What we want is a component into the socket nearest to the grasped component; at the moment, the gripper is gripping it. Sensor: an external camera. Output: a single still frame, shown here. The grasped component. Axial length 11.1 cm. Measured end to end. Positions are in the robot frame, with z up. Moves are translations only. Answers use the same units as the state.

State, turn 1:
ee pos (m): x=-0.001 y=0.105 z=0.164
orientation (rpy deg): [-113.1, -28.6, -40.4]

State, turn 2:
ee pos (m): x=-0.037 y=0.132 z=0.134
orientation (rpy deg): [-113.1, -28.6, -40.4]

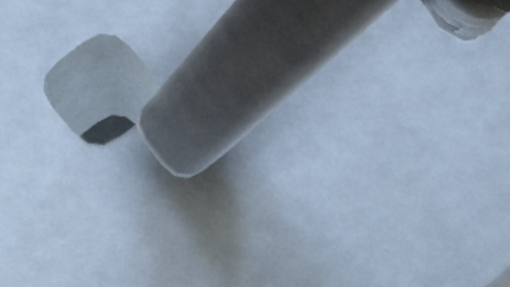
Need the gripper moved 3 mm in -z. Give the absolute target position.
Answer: x=-0.037 y=0.132 z=0.131
